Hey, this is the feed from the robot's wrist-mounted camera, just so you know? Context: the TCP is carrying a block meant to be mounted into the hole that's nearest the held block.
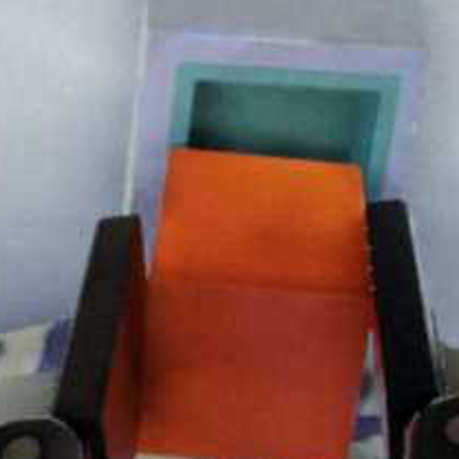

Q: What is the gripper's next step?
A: Swing the block's back end 6 degrees to the right, pivoting on its leading end. Shift the block 5.2 mm to the right and 5.9 mm nearer to the camera. Then slide it straight in.

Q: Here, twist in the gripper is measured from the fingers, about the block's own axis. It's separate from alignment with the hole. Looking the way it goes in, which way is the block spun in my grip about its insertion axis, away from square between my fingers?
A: Clockwise

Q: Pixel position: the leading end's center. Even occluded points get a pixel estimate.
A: (254, 232)

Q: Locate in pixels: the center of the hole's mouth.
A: (277, 167)

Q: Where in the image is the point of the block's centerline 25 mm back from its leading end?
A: (251, 353)

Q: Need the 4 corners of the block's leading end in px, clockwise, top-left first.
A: (169, 144), (360, 163), (335, 316), (153, 299)

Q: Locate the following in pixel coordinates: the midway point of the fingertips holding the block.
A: (255, 266)

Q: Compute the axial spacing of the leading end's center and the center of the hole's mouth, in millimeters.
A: 7.7 mm

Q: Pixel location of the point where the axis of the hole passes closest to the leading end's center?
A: (282, 195)

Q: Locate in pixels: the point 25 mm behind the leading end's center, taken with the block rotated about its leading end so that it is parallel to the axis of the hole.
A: (269, 349)

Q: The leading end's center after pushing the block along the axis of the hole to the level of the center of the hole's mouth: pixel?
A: (251, 203)

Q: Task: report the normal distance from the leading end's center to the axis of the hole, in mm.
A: 7.9 mm
